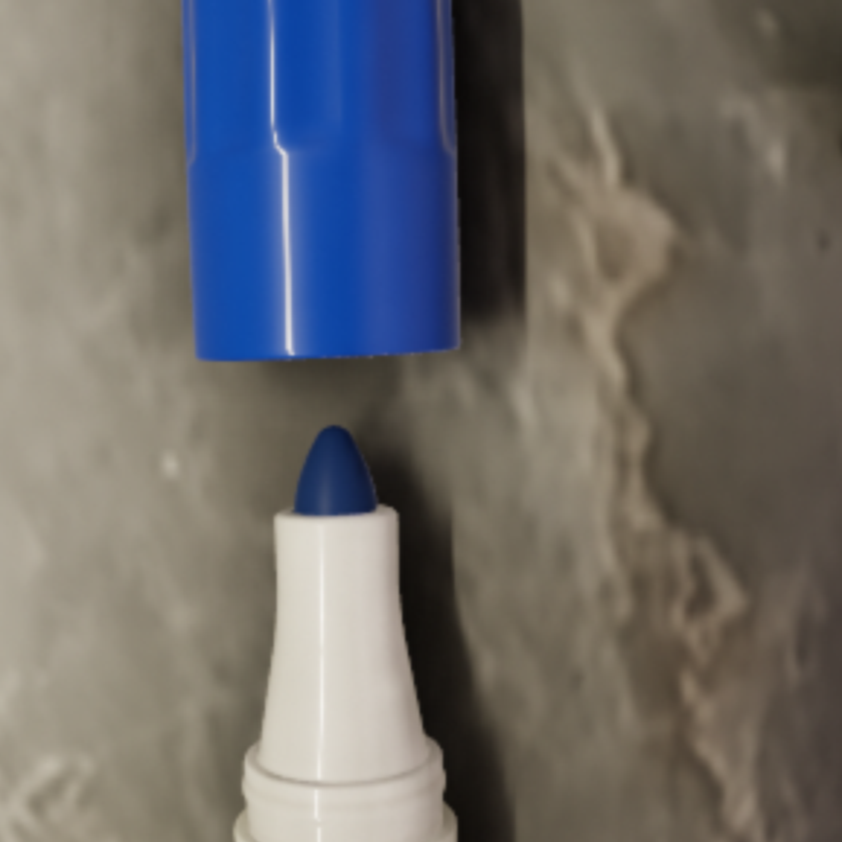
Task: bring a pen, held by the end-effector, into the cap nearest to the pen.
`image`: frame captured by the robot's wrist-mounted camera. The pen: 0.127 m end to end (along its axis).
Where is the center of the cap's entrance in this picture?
(327, 351)

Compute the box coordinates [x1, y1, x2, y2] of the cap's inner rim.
[213, 345, 442, 359]

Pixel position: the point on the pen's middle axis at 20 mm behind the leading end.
(343, 762)

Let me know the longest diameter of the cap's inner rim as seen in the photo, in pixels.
229 px

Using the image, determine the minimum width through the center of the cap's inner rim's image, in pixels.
11 px

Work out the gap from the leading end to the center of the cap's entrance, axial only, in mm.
4.3 mm

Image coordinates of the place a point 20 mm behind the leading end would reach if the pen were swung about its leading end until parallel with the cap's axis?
(347, 754)

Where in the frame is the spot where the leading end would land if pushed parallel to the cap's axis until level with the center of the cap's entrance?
(330, 349)

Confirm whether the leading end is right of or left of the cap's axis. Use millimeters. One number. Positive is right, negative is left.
0.2

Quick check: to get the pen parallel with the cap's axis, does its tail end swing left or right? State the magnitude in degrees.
right, 1°

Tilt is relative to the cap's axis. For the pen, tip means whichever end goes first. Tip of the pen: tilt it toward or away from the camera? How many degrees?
Toward, 4°

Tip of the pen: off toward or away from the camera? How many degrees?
Away, 4°

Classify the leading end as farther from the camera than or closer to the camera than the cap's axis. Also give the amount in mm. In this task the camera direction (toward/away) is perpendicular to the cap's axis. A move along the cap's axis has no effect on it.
Can't tell exactly from this view: somewhere between 9.0 mm closer and 6.0 mm farther. A closer look or another angle would help.
